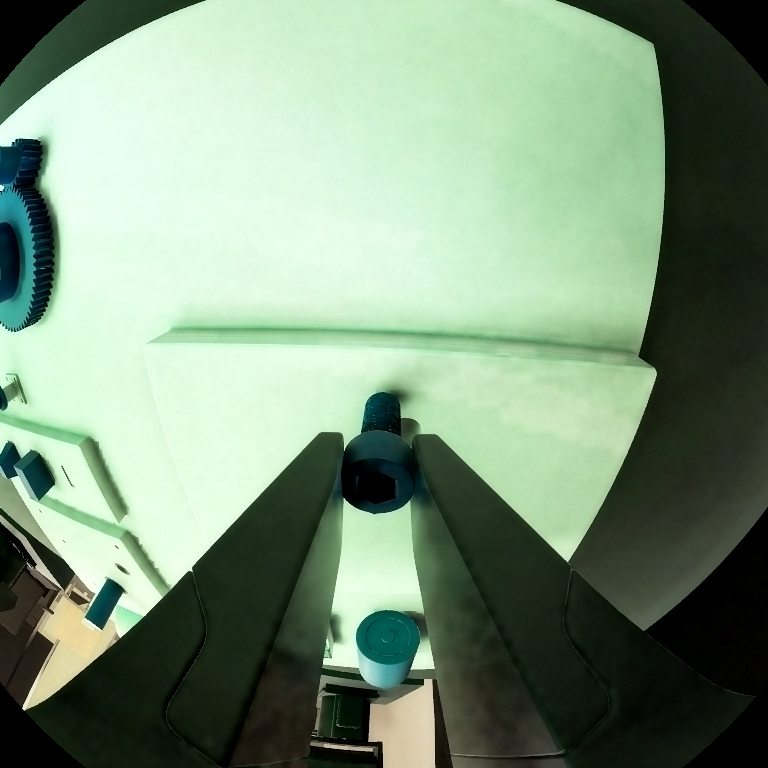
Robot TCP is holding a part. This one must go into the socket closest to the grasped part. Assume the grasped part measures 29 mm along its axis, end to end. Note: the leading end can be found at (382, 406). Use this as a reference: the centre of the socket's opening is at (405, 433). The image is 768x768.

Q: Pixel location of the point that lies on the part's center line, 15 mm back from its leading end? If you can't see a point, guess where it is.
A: (379, 443)
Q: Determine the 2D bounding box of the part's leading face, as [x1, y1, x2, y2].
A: [365, 390, 400, 421]
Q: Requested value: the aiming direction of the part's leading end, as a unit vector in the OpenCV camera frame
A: [0.04, -0.43, 0.90]
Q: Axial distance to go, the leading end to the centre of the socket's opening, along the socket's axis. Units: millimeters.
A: 3.0 mm
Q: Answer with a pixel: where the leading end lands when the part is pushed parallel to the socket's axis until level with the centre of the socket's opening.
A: (383, 400)
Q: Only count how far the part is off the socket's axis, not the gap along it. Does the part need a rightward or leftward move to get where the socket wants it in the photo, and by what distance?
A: Rightward, 5.5 mm
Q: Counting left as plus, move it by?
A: -5.5 mm
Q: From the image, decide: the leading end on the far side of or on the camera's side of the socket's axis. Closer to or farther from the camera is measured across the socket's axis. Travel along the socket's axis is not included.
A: camera's side
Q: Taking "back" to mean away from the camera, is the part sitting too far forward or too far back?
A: too far forward
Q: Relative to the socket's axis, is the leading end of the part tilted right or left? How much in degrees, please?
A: 0.9° right
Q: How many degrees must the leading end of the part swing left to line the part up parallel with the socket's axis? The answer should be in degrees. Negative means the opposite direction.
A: 0.9
